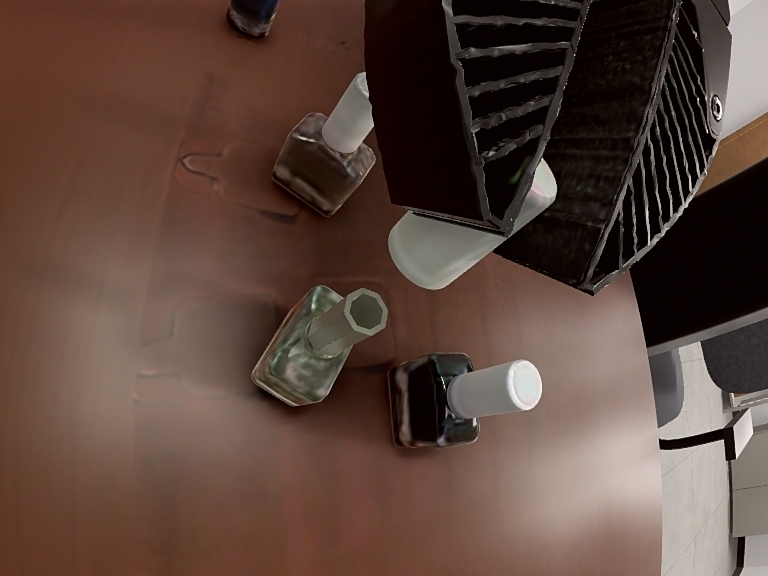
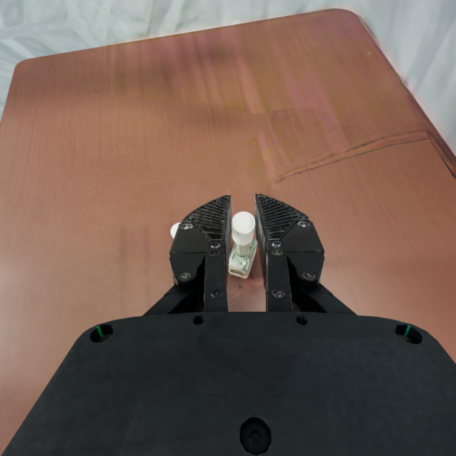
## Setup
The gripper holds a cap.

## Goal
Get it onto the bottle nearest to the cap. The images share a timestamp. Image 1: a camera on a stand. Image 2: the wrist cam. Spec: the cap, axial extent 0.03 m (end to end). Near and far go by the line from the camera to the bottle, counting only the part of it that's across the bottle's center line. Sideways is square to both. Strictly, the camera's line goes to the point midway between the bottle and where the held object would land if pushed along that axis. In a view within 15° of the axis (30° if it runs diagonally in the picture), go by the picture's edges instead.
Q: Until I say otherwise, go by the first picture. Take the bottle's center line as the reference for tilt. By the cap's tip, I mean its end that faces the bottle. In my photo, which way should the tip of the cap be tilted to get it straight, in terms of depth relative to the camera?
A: Away from the camera

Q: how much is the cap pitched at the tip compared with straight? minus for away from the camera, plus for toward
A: +5°

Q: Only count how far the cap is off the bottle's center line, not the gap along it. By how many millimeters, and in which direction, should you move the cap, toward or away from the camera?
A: 4.3 mm toward the camera

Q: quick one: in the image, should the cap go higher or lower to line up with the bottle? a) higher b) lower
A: b

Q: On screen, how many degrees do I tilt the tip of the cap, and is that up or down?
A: 5°, up
